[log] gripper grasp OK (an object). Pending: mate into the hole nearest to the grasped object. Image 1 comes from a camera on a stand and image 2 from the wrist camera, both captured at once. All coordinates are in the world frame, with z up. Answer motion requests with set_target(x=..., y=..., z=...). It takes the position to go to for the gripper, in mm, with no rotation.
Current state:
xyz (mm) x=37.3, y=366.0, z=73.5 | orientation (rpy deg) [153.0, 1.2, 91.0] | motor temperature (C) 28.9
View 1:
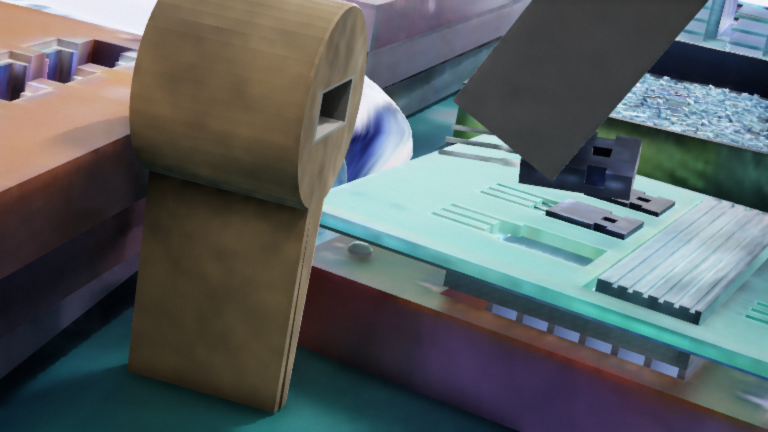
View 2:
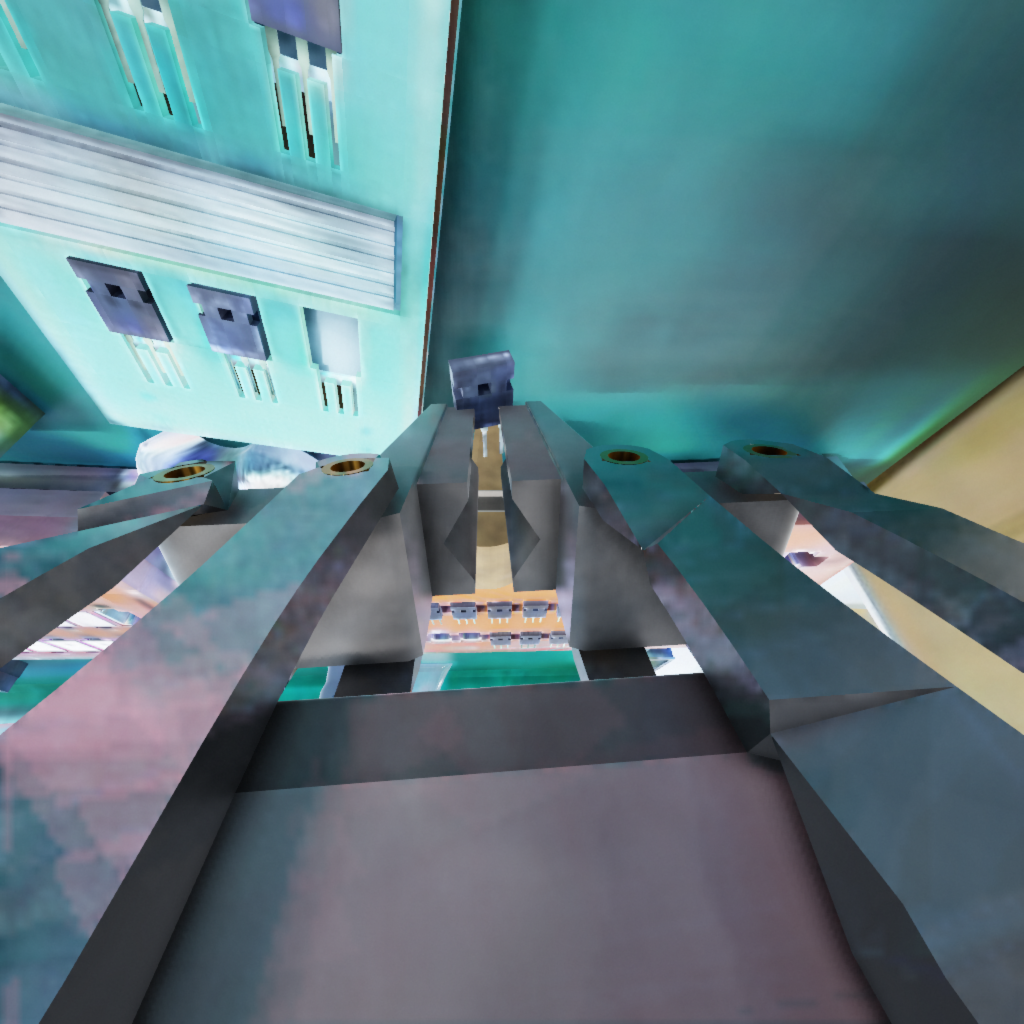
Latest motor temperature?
28.9 C
